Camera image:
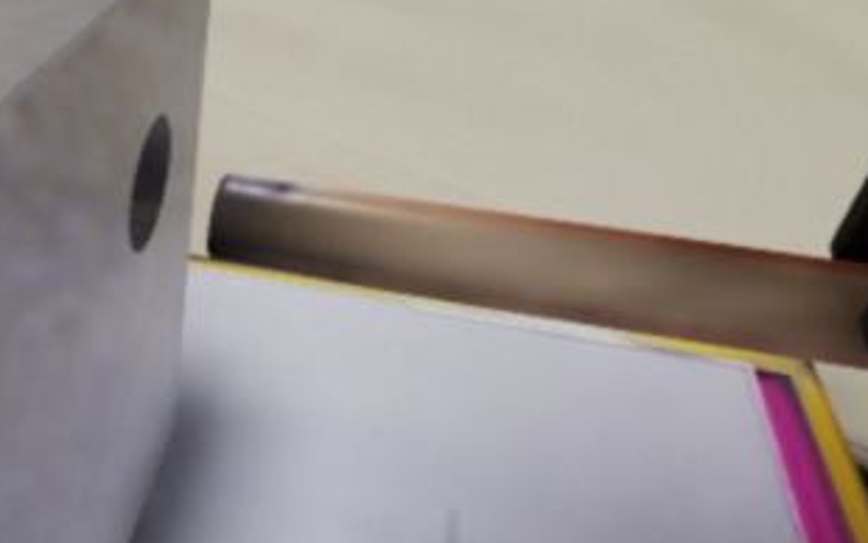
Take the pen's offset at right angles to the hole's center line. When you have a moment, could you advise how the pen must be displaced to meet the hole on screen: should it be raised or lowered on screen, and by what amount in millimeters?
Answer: Raised, 2.0 mm
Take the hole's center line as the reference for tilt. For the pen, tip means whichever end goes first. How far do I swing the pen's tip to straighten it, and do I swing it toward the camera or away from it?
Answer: 2°, toward the camera
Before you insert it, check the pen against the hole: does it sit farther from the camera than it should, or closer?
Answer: Farther
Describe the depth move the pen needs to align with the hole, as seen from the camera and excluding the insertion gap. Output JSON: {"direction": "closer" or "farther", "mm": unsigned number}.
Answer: {"direction": "closer", "mm": 3.4}
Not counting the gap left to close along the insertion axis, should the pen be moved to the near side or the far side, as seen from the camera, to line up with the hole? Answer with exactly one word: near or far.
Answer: near
